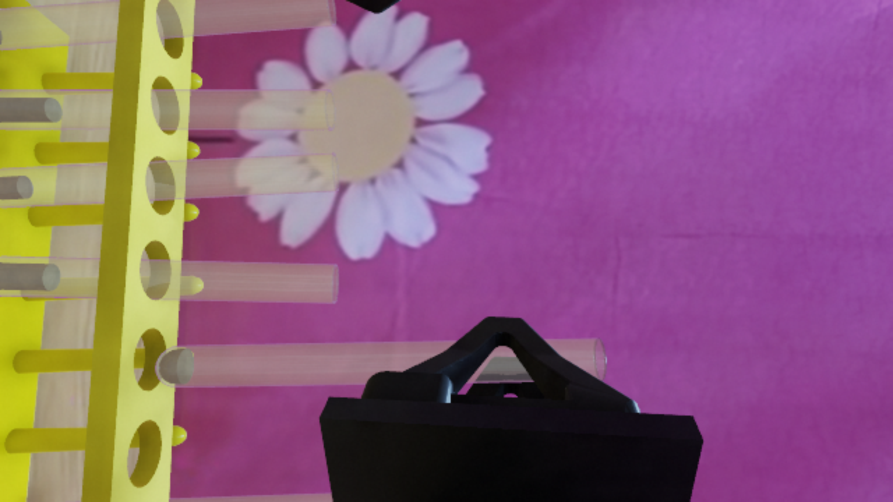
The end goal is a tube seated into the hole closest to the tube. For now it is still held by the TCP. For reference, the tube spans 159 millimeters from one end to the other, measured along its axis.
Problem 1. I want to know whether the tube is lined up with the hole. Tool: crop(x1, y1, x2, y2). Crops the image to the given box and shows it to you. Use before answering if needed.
crop(80, 230, 300, 450)
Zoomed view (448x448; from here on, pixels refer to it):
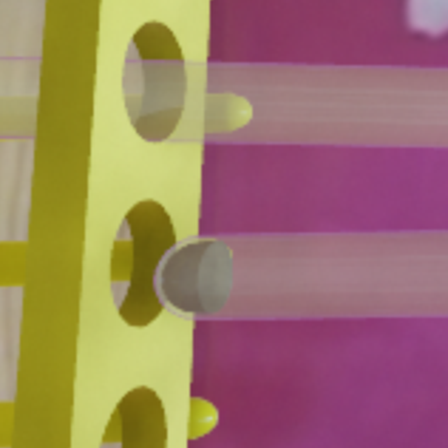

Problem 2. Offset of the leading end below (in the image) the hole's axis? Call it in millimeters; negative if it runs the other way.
3

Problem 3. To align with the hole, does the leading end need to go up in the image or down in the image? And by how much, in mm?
up, 3 mm

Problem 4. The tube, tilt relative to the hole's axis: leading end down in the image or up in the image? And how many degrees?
up, 0.7°

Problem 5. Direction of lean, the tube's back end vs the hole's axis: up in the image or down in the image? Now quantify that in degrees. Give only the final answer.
down, 0.7°

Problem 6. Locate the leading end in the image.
[160, 277]

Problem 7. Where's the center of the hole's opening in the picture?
[145, 262]

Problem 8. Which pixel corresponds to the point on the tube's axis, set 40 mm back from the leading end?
[383, 274]

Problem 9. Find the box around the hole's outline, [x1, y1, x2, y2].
[109, 199, 176, 327]

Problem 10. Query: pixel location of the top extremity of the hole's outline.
[149, 199]

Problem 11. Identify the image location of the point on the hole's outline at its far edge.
[176, 262]

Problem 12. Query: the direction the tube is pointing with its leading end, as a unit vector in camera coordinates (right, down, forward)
[-1.00, 0.02, 0.02]

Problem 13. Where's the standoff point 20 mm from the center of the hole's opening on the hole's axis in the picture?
[258, 259]

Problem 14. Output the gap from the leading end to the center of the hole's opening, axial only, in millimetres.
2 mm

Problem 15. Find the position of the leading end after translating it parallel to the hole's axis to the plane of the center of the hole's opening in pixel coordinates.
[148, 278]

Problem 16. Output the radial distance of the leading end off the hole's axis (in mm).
3 mm
